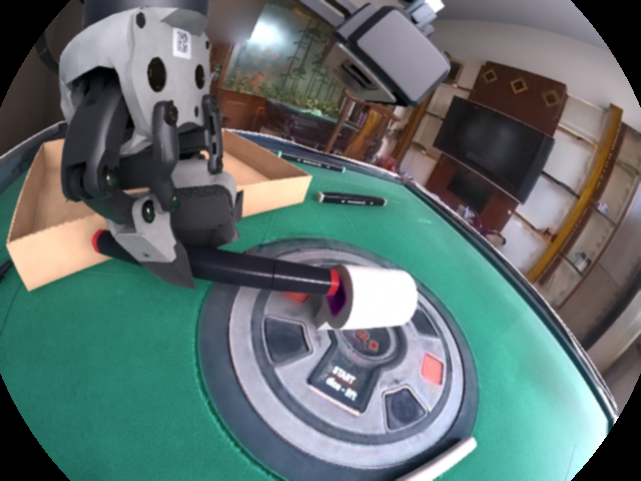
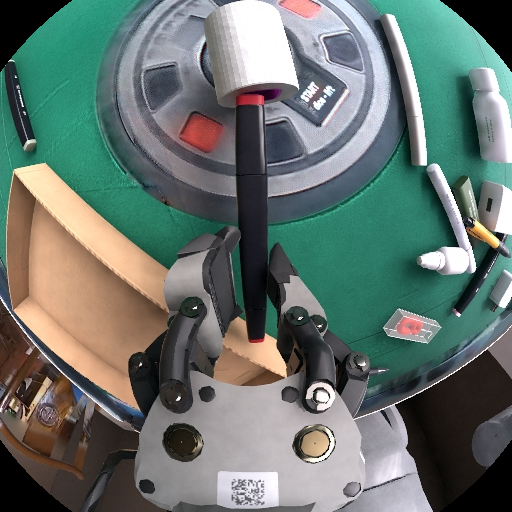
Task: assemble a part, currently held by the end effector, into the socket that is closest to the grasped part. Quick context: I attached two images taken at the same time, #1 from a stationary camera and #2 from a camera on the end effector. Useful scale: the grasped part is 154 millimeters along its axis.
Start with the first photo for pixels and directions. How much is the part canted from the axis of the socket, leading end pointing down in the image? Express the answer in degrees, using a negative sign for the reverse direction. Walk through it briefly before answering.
Leading end at (336, 283)
50 mm back along its center line: (249, 271)
If it were straight, that would be at (249, 275)
The difference has a component of 5.0 px up in the image
At about 1.88 px/mm, that's 5.0 / 1.88 = 2.7 mm
Its back end leans asin(2.7 / 50) = 3° that way, so its leading end points down in the image
Final answer: 3
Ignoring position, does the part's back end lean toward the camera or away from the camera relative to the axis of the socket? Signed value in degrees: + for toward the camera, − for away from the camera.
-10
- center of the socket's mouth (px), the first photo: (335, 296)
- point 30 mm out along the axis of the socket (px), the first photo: (286, 293)
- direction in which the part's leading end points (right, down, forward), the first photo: [0.96, 0.16, 0.22]
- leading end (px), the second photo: (249, 96)
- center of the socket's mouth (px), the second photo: (258, 96)
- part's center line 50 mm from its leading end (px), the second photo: (251, 198)
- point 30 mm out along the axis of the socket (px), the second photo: (269, 153)
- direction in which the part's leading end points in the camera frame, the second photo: [-0.02, -0.86, -0.51]
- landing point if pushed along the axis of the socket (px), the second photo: (248, 94)
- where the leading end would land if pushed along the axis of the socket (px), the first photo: (337, 283)
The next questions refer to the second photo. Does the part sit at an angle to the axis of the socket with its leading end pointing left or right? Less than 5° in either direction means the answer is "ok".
right
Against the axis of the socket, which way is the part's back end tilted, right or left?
left
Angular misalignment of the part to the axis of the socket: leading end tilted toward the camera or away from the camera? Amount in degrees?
toward, 5°
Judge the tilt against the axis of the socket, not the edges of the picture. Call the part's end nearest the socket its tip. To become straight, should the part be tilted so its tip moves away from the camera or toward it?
It should be tilted so its tip moves away from the camera.
